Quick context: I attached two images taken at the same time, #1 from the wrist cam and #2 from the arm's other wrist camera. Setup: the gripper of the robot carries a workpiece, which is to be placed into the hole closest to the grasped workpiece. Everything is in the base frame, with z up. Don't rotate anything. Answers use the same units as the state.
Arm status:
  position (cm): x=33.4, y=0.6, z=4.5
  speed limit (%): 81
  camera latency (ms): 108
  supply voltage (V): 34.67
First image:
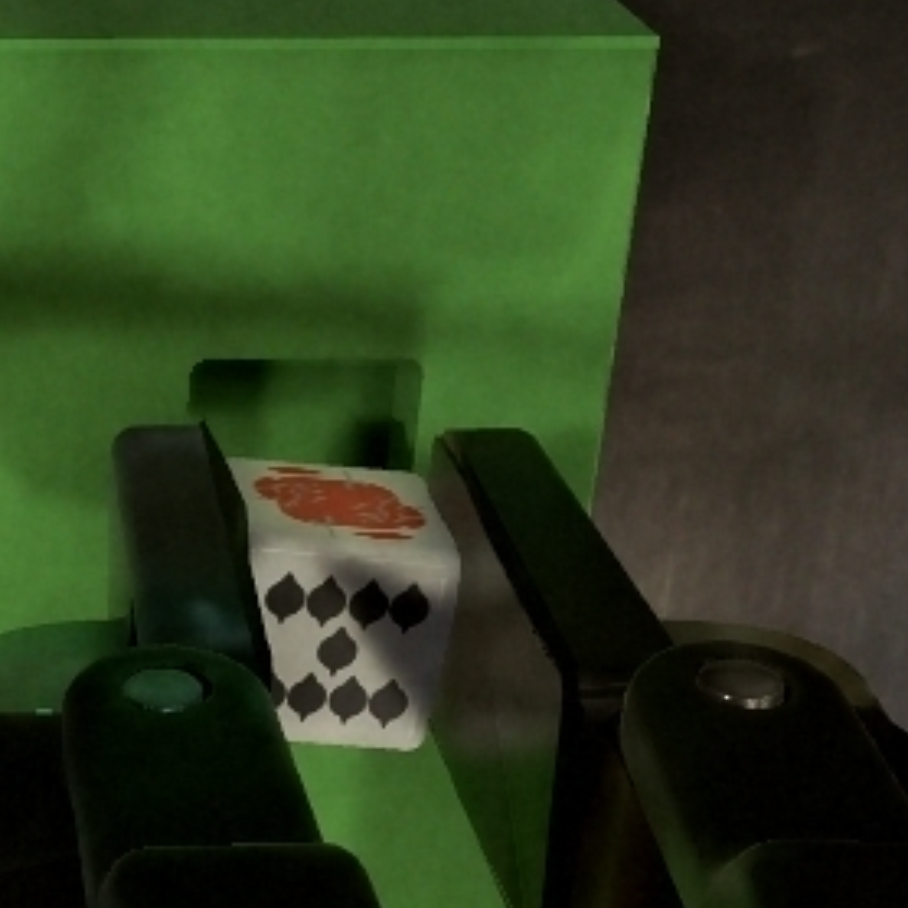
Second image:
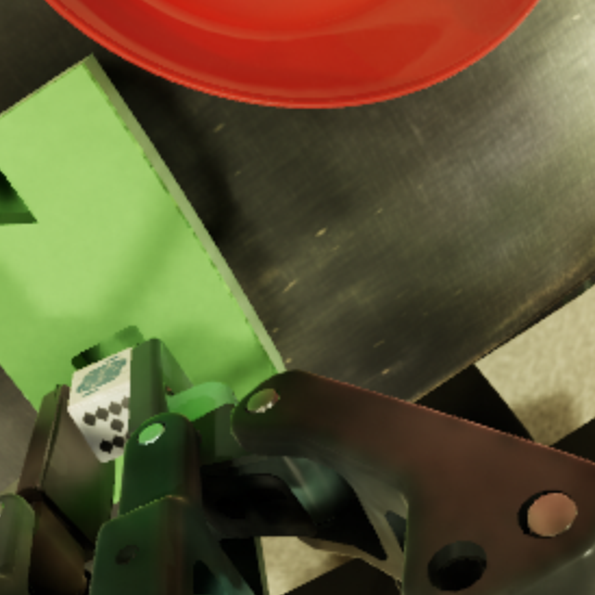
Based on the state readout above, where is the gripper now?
x=33.4, y=0.6, z=4.5
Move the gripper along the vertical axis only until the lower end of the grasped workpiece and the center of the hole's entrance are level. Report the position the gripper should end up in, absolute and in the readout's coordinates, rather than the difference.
x=33.4, y=0.6, z=3.4
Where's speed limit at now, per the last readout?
81%
